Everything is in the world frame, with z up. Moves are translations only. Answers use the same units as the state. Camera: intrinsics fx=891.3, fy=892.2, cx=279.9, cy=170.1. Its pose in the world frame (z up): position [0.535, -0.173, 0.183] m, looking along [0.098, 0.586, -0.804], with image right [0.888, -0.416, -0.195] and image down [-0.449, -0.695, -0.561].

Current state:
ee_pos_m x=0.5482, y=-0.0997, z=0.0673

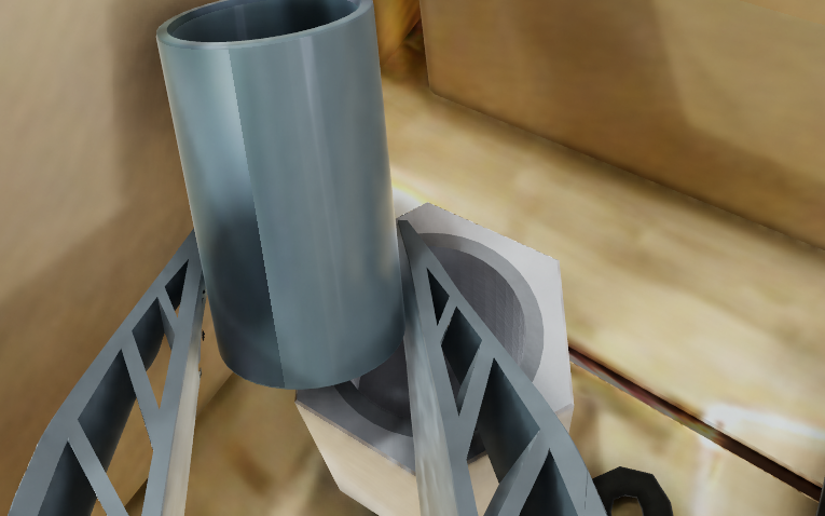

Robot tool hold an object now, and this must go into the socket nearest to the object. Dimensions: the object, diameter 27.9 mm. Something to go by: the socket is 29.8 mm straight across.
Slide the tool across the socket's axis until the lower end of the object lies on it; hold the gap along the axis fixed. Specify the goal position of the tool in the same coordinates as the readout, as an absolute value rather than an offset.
x=0.5654, y=-0.1031, z=0.0673
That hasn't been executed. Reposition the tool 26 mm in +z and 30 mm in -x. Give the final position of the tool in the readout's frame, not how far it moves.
x=0.5182, y=-0.0997, z=0.0933
